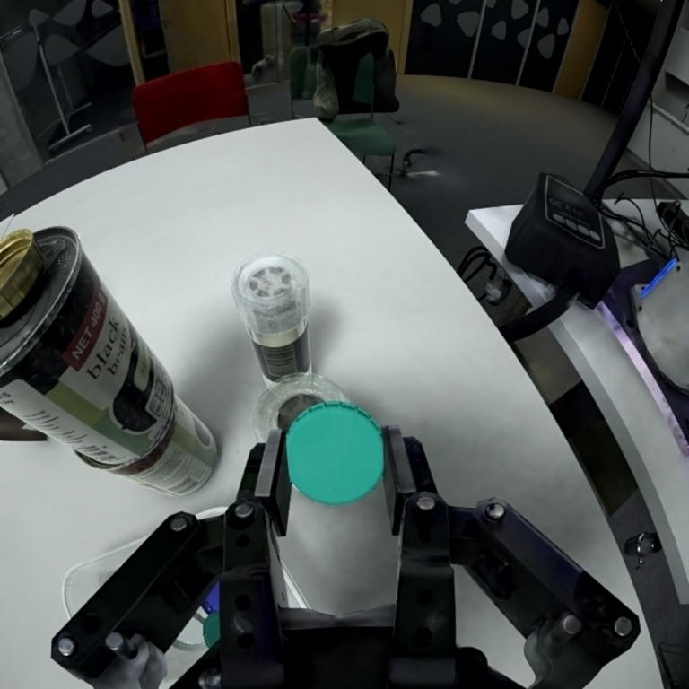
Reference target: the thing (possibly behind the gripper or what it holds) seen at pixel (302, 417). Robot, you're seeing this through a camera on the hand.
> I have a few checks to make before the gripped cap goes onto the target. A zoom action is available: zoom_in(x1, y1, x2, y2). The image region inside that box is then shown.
zoom_in(170, 270, 500, 600)
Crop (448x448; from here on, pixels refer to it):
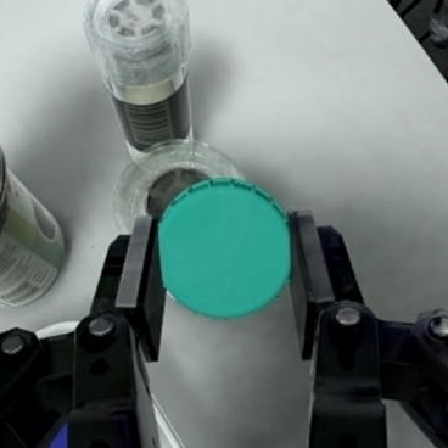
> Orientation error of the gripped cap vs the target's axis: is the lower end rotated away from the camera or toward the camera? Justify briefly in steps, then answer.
Lower end at (224, 245)
10 mm back along its center line: (223, 254)
If it were straight, that would be at (225, 237)
The difference has a component of 16.1 px toward the camera
At about 3.5 px/mm, that's 16.1 / 3.5 = 4.6 mm
Its tail end leans asin(4.6 / 10) = 27° that way, so its lower end points away from the camera
Answer: Away
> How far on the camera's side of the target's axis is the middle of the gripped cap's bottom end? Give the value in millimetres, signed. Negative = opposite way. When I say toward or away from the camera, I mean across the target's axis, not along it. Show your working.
Lower end at (224, 245), target at (180, 200)
Gap along the axis ≈ 12.7 mm
Pushed straight on, it lands at (223, 255)
Its miss has a component of 59.2 px toward the camera
Scale that way ≈ 2.9 px/mm
Offset = 59.2 / 2.9 = 20.4 mm
Answer: 20.4
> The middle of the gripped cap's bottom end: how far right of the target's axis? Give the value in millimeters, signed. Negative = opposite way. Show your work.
Lower end at (224, 245), target at (180, 200)
Gap along the axis ≈ 12.7 mm
Pushed straight on, it lands at (223, 255)
Its miss has a component of 37.9 px right
Scale that way ≈ 3.06 px/mm
Offset = 37.9 / 3.06 = 12.4 mm
Answer: 12.4
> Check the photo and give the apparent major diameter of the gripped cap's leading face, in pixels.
136 px
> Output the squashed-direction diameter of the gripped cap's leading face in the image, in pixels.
131 px
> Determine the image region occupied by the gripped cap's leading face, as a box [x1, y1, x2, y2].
[156, 177, 292, 309]
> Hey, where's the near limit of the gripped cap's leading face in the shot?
(234, 309)
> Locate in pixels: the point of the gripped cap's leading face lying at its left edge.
(156, 250)
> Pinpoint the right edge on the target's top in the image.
(250, 193)
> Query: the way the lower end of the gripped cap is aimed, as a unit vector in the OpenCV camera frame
[-0.01, 0.08, 1.00]
